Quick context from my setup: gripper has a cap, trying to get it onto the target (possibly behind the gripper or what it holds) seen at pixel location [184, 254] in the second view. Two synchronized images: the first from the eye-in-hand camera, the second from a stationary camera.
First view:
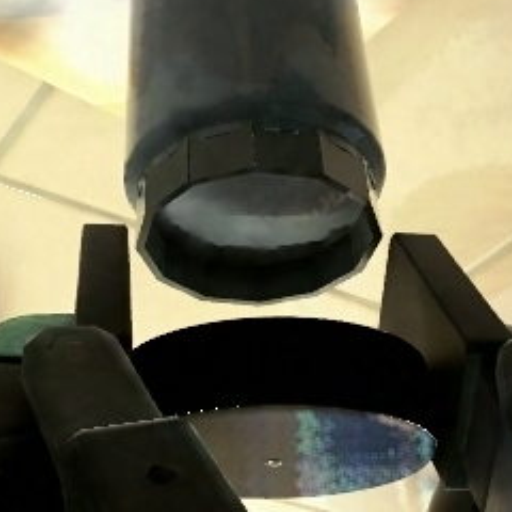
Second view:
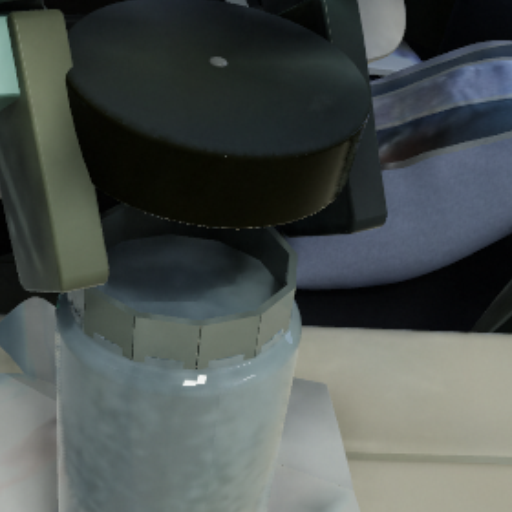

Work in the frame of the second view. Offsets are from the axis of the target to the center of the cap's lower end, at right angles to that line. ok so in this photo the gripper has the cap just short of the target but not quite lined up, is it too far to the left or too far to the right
too far to the right
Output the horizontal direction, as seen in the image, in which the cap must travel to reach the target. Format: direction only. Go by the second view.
left
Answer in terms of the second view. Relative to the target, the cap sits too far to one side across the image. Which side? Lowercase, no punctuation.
right
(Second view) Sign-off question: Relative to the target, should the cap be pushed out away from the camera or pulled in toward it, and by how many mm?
Out away from the camera, 1.4 mm
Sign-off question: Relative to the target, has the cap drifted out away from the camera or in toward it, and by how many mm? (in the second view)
In toward the camera, 1.4 mm
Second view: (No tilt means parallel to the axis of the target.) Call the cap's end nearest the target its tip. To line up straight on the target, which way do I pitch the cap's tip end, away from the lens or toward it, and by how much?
Toward the lens, 6.3°
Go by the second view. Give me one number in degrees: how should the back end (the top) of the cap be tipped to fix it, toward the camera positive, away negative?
-6.3°
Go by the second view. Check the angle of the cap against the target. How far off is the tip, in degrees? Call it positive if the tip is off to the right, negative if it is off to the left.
-4.5°
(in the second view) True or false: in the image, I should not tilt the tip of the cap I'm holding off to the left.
True
